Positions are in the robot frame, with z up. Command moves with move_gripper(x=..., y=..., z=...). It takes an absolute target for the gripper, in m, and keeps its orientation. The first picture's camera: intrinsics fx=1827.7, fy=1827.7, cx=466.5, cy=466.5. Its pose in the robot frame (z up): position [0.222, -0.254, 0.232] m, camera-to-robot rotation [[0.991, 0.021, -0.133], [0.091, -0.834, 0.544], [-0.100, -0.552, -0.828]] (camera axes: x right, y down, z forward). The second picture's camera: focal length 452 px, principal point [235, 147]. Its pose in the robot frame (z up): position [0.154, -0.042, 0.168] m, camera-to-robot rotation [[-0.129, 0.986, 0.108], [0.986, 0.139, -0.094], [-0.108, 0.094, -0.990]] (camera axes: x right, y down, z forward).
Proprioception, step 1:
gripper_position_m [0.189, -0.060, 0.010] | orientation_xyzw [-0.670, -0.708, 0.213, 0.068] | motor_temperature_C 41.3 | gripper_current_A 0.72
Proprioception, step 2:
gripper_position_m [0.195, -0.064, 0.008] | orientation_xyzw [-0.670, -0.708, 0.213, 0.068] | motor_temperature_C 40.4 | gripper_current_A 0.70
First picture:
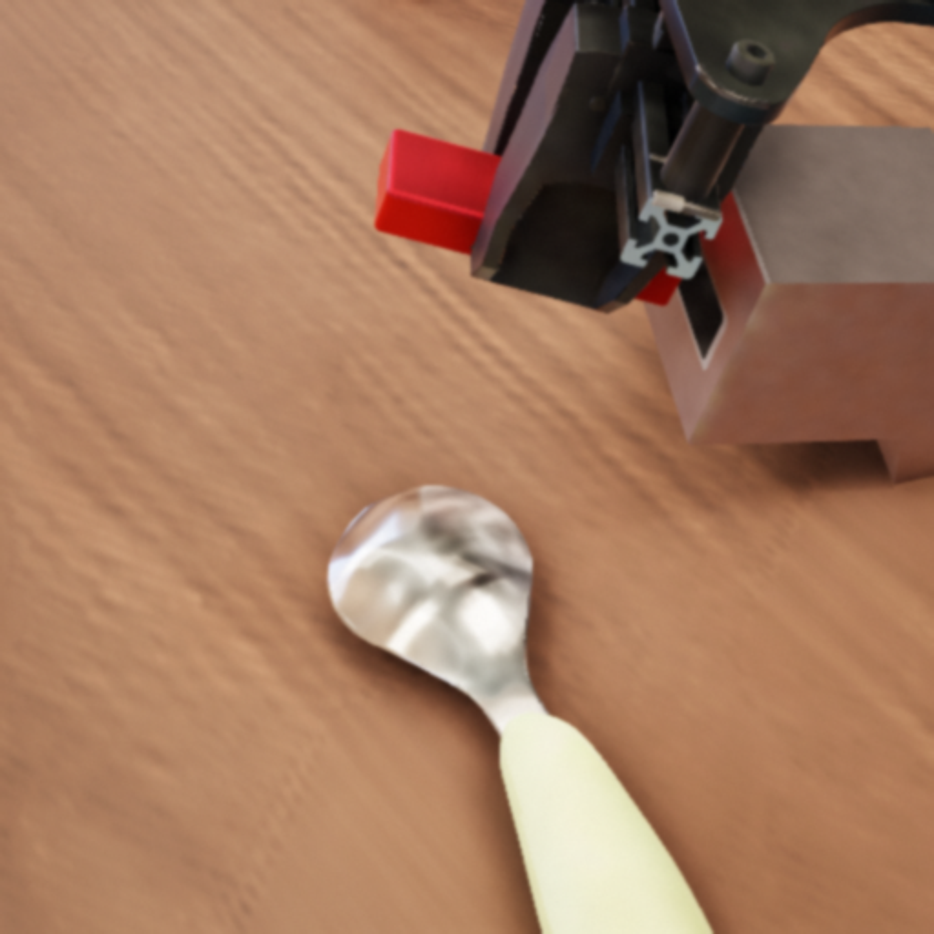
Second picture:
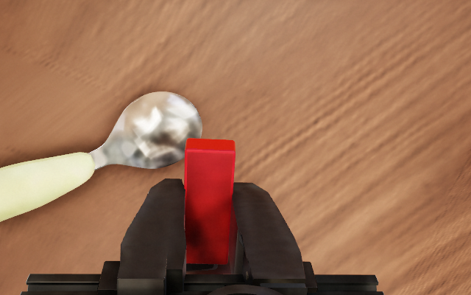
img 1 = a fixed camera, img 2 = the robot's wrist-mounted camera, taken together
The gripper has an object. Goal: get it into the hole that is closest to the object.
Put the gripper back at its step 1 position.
move_gripper(x=0.189, y=-0.060, z=0.010)
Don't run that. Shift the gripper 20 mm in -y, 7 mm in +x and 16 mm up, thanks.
move_gripper(x=0.202, y=-0.084, z=0.024)
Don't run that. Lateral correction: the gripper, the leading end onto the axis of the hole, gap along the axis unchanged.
move_gripper(x=0.196, y=-0.071, z=0.006)
